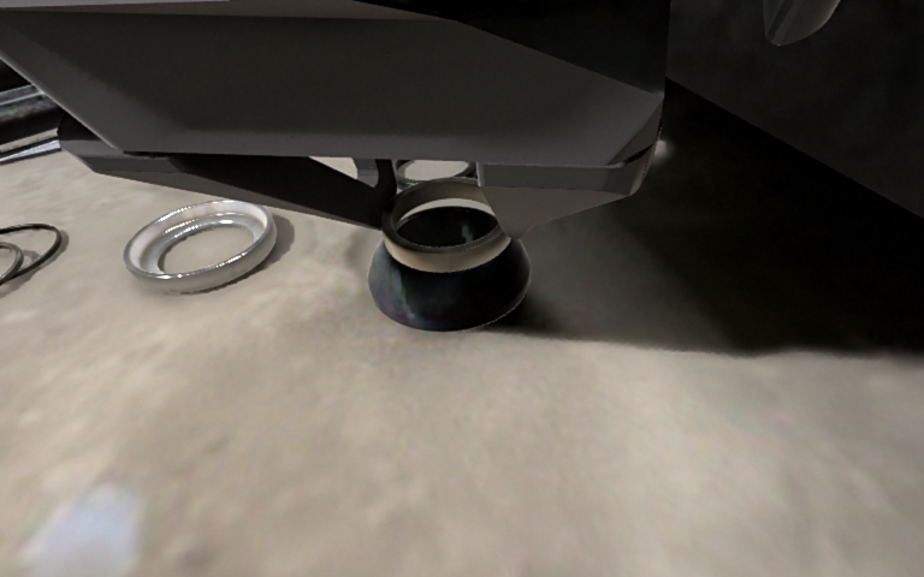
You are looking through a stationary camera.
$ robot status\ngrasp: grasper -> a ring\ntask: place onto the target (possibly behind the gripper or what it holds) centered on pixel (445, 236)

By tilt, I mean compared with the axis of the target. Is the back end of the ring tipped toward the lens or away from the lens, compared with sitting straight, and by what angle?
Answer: Toward the lens, 4°
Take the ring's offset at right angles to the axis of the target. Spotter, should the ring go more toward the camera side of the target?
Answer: No
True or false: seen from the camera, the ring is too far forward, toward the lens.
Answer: True
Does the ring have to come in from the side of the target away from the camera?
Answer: No
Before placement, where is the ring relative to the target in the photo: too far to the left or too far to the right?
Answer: It's too far to the right.
